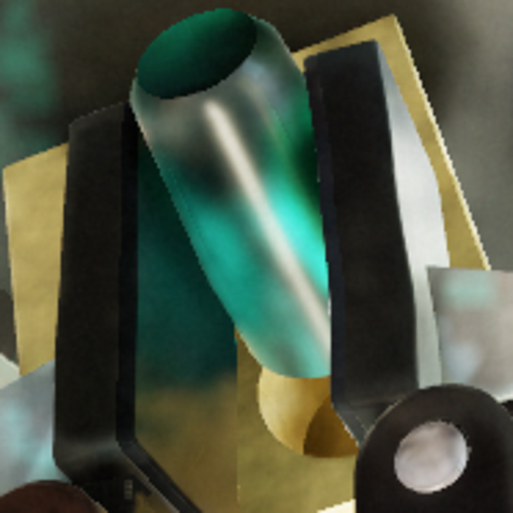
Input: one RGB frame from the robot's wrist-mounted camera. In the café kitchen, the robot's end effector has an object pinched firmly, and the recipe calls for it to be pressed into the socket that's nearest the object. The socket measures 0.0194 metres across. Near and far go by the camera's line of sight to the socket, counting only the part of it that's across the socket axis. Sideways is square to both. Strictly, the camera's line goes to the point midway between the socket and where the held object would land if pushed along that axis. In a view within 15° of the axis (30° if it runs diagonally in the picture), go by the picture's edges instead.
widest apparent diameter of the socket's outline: 182 px
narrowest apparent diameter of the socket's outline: 148 px
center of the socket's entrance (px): (344, 376)
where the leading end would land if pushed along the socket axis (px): (354, 356)
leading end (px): (326, 307)
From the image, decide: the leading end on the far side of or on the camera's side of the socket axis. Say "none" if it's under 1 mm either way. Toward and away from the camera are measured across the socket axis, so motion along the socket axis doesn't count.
far side
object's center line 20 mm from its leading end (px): (250, 171)
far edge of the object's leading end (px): (295, 256)
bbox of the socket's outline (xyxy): [258, 300, 432, 458]
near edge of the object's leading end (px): (359, 362)
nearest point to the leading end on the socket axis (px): (315, 328)
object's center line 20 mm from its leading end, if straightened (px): (258, 189)
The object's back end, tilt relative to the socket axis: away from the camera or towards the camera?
away
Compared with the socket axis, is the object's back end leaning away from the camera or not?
yes
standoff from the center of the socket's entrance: 10.0 mm
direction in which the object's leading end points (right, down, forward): [0.33, 0.63, 0.70]
